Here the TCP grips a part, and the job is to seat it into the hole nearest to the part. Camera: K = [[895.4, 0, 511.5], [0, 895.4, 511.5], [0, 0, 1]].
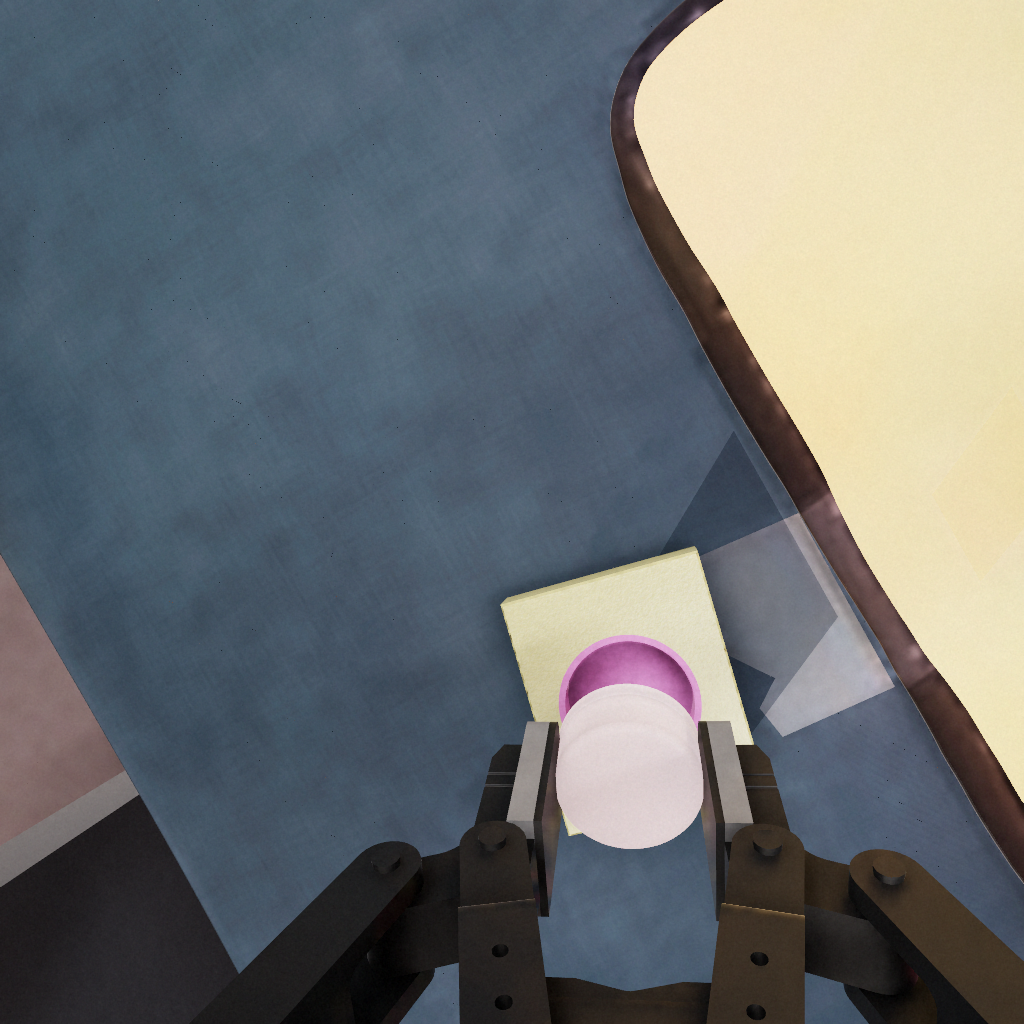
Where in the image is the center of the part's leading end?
(628, 744)

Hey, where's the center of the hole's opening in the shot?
(629, 704)

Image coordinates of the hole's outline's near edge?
(632, 641)

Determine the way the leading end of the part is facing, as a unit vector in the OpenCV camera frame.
[0.12, -0.33, 0.94]

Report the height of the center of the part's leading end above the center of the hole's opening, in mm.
34.5 mm

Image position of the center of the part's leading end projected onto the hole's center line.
(627, 745)

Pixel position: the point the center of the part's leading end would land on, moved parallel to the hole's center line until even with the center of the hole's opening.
(630, 703)

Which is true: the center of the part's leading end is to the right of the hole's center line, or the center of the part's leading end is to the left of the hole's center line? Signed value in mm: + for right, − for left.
0.2

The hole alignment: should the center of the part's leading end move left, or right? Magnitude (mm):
left, 0.2 mm

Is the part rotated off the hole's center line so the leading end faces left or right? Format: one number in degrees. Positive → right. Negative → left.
-2

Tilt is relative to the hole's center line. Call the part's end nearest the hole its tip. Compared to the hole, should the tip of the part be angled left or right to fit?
Right.

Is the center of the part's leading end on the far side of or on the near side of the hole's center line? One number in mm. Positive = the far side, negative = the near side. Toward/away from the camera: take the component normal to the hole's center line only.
-0.3

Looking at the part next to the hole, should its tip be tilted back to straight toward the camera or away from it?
Its tip should be tilted back away from the camera.

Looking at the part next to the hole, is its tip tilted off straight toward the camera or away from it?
Its tip is tilted off toward the camera.

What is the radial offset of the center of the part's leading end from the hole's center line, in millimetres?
0.4 mm
